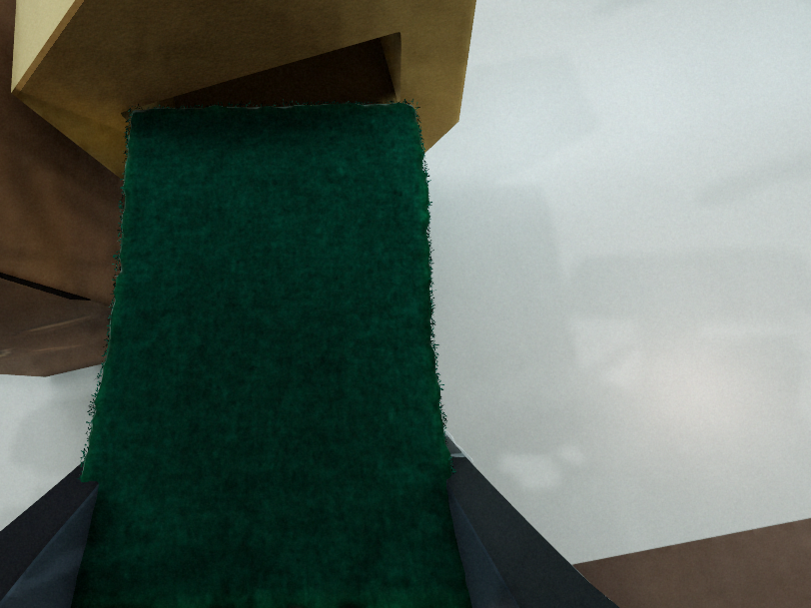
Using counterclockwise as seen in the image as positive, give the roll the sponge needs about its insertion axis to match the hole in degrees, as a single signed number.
11
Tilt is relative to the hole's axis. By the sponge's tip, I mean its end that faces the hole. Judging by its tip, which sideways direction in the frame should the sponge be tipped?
Left
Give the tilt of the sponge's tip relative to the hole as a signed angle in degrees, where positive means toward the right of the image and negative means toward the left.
+9°
